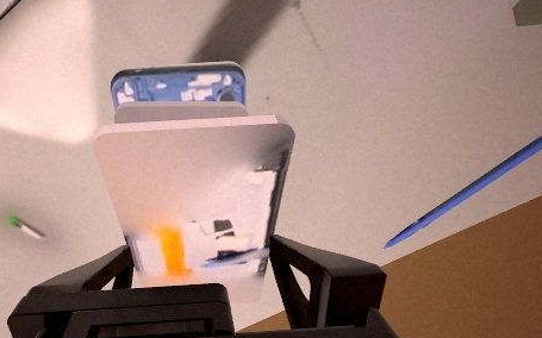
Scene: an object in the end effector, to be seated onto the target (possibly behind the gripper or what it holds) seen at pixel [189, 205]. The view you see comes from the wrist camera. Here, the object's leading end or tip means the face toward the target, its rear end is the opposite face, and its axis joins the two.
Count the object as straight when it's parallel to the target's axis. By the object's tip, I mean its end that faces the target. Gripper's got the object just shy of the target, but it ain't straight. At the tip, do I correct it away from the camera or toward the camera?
Away
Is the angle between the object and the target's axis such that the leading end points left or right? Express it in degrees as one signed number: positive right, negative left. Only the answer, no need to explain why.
-1
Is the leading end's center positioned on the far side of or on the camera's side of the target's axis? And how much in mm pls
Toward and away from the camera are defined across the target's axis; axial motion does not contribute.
camera's side, 13 mm
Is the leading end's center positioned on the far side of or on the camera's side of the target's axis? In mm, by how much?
camera's side, 13 mm
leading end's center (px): (199,235)
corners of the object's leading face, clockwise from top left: (90,125), (294,111), (257,294), (148,302)
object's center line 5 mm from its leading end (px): (200,243)
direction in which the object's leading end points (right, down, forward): [-0.05, -0.74, 0.67]
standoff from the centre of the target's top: 42 mm
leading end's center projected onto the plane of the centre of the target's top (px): (196,190)
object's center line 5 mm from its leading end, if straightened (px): (200,242)
